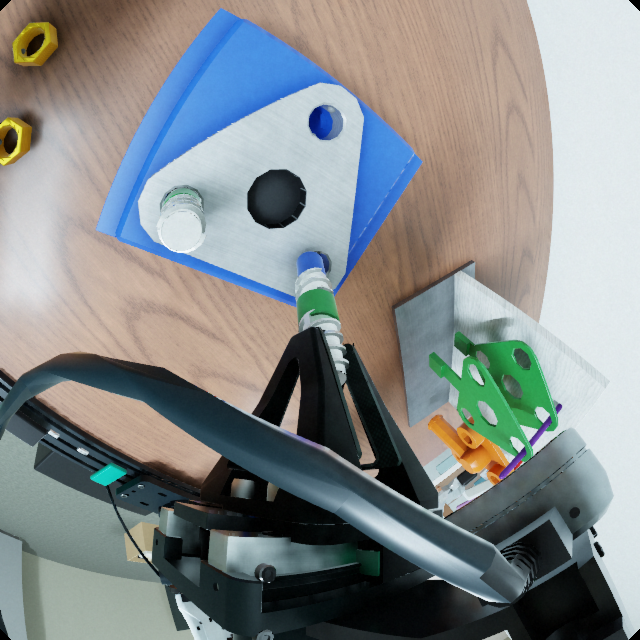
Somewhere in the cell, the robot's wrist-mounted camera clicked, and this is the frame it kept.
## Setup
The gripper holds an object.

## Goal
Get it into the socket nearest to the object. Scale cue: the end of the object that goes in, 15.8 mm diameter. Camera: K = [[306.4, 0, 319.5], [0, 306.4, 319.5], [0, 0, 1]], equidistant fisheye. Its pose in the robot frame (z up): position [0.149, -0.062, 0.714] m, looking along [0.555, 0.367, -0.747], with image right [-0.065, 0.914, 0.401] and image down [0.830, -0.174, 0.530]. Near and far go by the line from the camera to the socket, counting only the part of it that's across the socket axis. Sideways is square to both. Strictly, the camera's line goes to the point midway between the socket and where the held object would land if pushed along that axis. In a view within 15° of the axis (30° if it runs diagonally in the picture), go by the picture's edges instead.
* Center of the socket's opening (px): (314, 268)
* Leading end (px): (309, 259)
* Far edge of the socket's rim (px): (325, 278)
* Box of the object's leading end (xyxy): [297, 250, 320, 269]
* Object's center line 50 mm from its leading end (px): (318, 318)
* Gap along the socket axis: 4.1 mm
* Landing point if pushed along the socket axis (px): (306, 257)

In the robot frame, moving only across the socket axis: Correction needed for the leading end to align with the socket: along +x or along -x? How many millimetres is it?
+x, 8.1 mm

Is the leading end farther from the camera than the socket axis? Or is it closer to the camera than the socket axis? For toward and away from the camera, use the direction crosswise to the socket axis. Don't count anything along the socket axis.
Closer

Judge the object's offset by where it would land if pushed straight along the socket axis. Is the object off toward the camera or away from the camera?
toward the camera

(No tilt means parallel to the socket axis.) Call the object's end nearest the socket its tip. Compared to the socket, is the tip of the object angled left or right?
Right.

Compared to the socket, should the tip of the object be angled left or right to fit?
Left.

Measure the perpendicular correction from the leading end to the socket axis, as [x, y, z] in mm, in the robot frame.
[8.1, 6.1, 0.0]

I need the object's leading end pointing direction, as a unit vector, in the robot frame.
[-0.21, 0.27, -0.94]

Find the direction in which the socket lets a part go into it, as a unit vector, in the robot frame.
[0.00, 0.00, -1.00]
